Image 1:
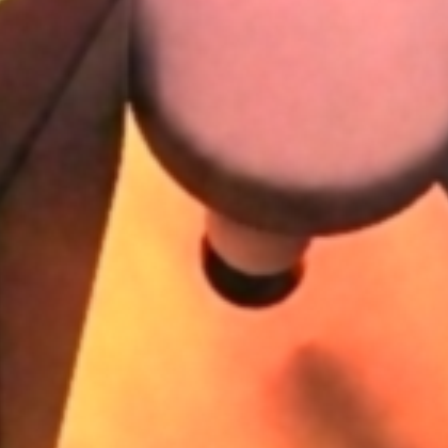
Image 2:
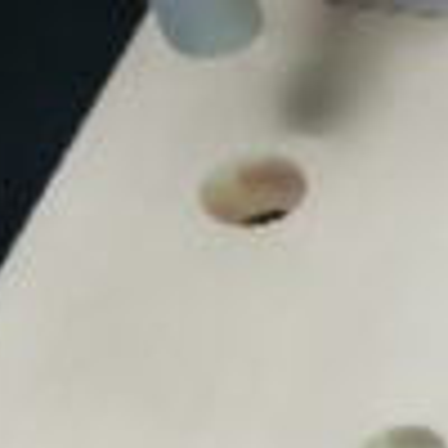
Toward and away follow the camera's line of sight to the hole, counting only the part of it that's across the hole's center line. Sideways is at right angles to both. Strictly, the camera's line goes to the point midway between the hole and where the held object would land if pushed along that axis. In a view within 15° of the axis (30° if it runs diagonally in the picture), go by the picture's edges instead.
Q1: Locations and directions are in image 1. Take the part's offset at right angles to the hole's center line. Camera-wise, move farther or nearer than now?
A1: Farther

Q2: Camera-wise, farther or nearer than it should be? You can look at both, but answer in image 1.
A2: Nearer

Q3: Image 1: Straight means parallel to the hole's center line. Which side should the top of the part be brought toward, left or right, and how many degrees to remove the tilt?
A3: Left, 4°

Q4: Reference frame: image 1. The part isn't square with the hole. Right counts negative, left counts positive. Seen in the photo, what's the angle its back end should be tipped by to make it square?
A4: 4°

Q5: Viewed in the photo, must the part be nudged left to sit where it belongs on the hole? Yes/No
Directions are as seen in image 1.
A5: Yes

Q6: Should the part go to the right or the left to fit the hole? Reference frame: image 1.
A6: It should go to the left.

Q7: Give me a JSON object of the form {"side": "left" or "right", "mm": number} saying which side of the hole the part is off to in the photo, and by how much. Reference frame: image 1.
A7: {"side": "right", "mm": 1}
